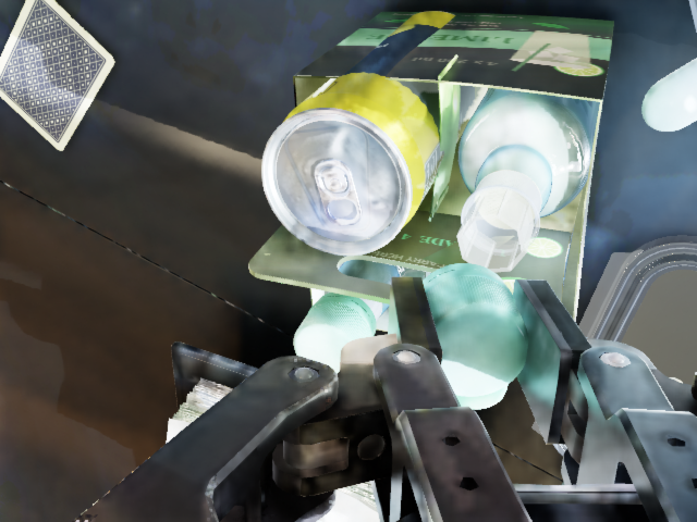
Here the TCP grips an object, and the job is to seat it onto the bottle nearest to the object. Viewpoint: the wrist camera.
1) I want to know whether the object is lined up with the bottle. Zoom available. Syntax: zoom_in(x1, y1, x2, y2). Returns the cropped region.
zoom_in(330, 120, 560, 350)
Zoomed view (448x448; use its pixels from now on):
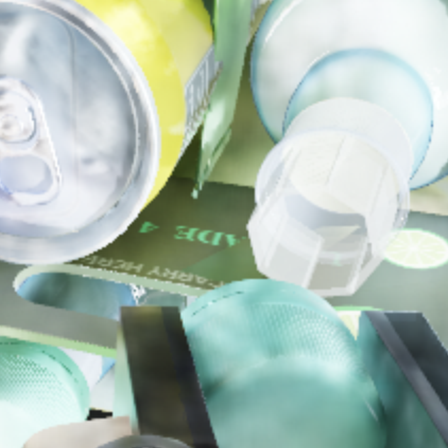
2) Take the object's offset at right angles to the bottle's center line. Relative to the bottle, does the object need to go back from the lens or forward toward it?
Back from the lens, 2.4 mm.
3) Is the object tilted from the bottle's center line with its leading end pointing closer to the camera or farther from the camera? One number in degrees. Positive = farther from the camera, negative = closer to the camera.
11
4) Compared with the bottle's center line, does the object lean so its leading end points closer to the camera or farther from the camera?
Farther
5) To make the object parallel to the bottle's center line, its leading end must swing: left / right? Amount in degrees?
18° right
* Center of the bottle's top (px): (314, 242)
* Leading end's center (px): (254, 365)
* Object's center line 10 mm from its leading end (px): (266, 405)
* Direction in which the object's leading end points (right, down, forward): [-0.01, -0.42, 0.91]
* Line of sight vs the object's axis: 30°
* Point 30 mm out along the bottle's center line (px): (274, 349)
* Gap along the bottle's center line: 38.4 mm
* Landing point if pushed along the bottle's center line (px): (308, 225)
